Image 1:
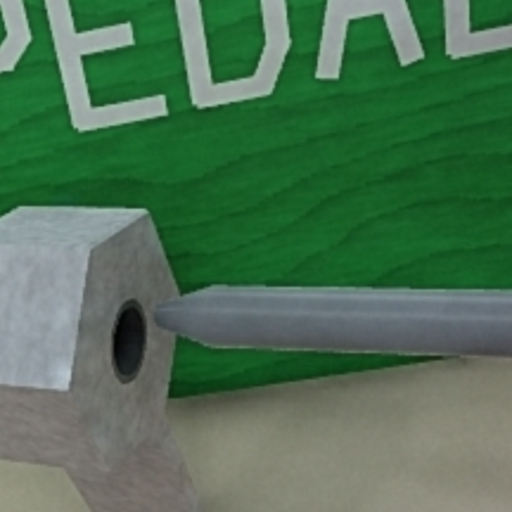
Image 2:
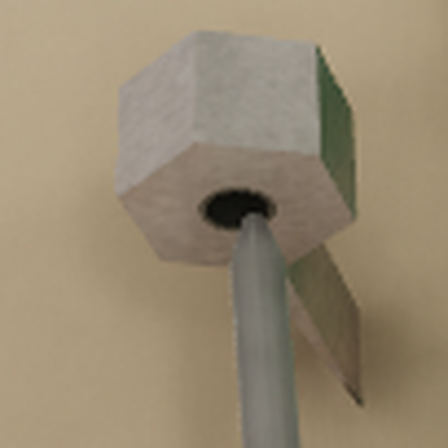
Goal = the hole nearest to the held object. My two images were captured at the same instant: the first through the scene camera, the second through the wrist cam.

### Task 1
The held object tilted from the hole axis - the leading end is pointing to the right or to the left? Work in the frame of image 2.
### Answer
Left
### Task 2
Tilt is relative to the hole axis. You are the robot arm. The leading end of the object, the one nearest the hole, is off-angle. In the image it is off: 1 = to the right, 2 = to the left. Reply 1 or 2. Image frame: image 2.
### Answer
2
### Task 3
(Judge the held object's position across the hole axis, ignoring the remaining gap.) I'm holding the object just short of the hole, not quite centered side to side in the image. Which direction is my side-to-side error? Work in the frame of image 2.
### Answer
Rightward.
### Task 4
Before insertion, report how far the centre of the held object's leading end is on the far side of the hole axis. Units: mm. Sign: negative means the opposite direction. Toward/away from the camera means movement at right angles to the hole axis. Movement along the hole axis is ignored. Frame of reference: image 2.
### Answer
-2.3
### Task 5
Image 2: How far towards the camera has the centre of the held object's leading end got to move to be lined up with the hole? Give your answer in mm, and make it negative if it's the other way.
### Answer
-2.3
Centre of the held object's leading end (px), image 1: (156, 314)
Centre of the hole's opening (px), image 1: (129, 341)
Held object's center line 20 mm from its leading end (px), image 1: (354, 320)
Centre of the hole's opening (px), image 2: (237, 209)
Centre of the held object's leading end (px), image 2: (253, 217)
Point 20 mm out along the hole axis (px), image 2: (238, 367)
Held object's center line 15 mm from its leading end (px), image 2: (262, 335)
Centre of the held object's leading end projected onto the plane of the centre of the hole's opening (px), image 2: (253, 197)
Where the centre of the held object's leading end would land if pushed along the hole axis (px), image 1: (132, 313)
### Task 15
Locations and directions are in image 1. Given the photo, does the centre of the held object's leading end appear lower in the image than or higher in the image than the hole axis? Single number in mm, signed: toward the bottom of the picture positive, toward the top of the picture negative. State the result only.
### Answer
-2.9
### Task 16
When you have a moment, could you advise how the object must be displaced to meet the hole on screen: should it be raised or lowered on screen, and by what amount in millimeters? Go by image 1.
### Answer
Lowered, 2.9 mm
